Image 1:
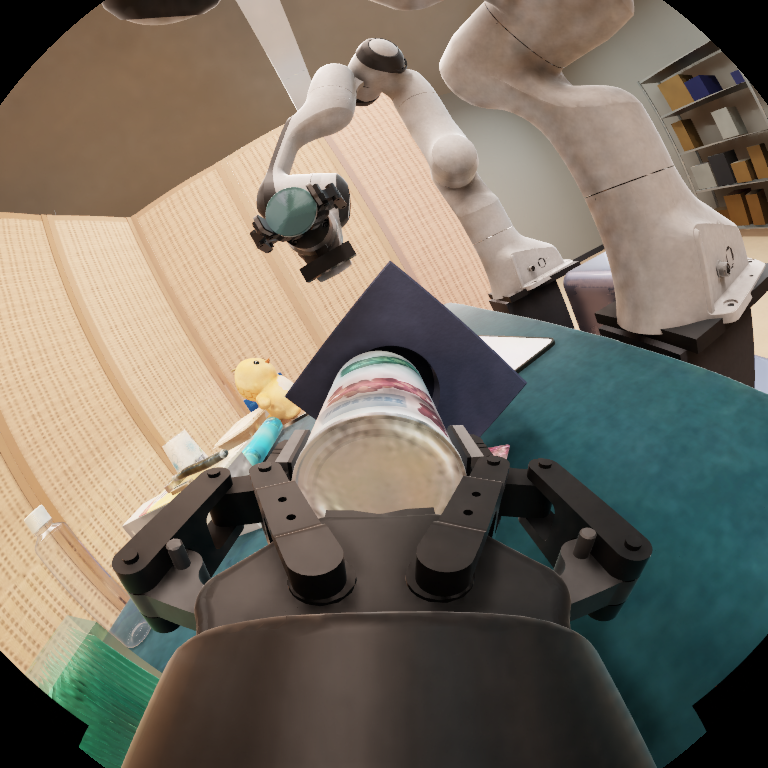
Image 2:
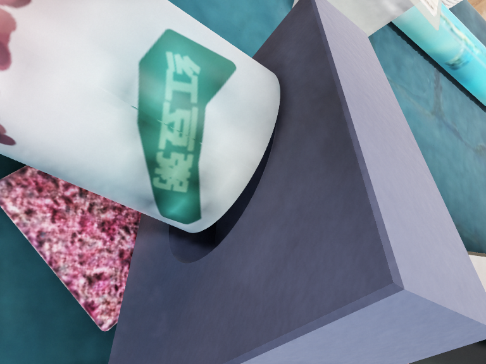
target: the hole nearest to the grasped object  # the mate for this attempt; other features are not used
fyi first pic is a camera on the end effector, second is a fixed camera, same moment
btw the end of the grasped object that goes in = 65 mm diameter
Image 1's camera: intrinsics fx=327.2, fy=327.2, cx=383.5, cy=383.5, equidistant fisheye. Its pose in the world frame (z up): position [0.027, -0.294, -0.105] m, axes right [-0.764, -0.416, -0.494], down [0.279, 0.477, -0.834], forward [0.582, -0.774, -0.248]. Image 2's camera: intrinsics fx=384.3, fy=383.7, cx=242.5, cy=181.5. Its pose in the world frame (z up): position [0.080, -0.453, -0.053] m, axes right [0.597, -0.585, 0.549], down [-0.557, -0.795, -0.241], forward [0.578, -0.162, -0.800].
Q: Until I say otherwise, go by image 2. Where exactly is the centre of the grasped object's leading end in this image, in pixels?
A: (222, 149)
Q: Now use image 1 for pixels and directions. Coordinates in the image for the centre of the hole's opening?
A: (390, 395)
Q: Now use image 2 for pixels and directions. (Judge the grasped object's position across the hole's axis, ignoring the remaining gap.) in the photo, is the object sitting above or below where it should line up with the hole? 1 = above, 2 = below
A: 1
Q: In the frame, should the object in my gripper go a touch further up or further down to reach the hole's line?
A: down
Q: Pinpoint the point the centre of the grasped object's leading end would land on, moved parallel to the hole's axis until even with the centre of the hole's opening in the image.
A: (224, 150)
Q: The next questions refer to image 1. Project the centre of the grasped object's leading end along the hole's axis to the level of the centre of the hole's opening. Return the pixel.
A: (378, 396)
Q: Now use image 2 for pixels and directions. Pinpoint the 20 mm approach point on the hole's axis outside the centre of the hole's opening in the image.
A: (166, 146)
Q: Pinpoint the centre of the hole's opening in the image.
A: (215, 170)
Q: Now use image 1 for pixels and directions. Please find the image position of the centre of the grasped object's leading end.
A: (378, 397)
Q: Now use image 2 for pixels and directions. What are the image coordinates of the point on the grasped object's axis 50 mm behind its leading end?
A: (89, 78)
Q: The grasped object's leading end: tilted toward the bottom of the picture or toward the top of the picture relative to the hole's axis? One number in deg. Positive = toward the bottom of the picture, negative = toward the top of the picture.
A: 1
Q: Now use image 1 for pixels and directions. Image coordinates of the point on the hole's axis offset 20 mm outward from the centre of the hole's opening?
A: (392, 405)
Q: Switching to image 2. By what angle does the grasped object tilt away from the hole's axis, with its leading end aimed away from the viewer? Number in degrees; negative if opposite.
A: -1
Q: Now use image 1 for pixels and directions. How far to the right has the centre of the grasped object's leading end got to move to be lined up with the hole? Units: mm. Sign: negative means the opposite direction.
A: 8.2
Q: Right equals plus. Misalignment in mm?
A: -8.2 mm
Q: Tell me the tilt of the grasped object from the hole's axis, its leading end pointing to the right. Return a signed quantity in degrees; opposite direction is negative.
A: 1
